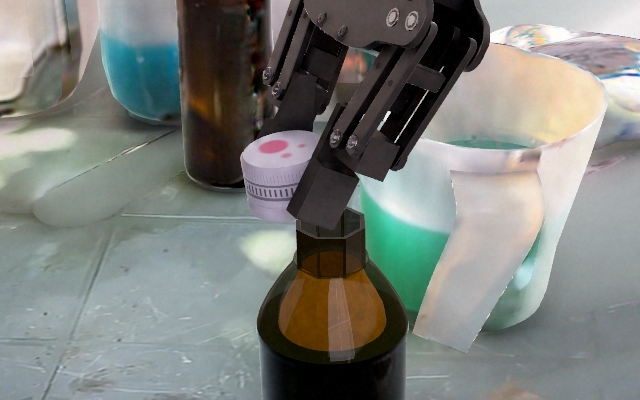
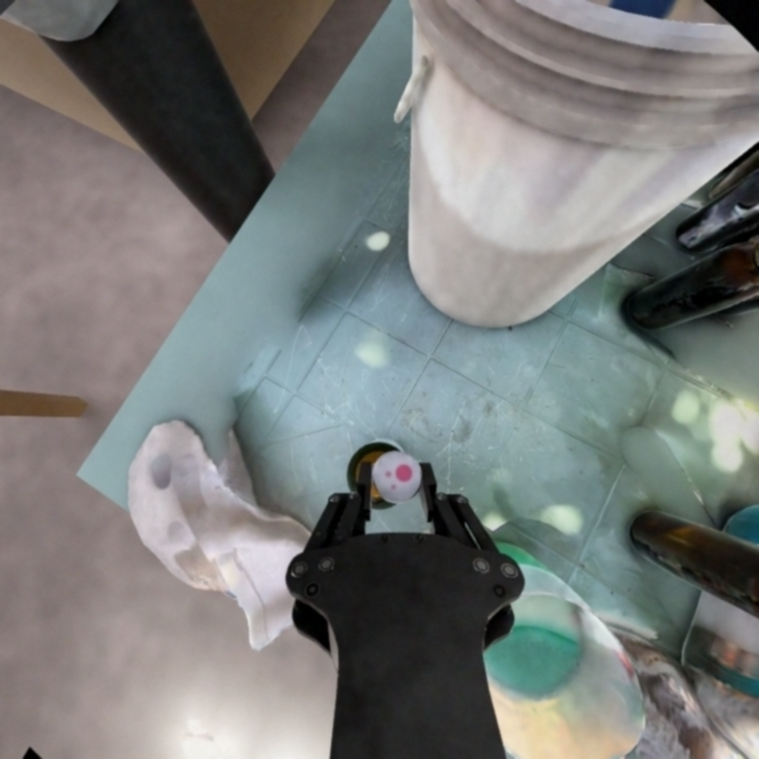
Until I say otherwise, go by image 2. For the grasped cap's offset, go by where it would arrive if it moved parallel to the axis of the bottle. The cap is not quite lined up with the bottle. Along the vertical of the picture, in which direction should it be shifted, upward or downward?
Downward

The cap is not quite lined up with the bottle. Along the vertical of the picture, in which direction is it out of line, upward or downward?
Upward

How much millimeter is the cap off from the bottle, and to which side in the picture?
12.7 mm to the right

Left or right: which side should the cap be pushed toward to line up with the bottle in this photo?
left

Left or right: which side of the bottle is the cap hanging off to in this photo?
right

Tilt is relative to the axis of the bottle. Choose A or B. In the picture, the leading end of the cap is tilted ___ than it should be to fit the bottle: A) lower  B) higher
A

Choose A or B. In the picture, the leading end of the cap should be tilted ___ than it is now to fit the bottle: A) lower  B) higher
B

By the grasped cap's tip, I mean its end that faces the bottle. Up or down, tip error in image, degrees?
Down 6°

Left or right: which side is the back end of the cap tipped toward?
Right

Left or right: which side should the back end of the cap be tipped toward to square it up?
Left
